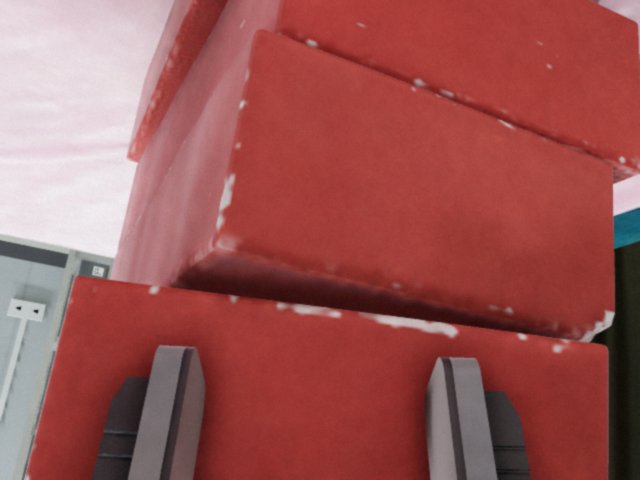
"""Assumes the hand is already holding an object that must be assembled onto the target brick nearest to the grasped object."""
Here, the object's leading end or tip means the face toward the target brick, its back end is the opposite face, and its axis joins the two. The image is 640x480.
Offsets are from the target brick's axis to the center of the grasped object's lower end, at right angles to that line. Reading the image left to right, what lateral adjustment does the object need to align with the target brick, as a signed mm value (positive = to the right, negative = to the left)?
-21.0 mm
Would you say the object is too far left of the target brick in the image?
No
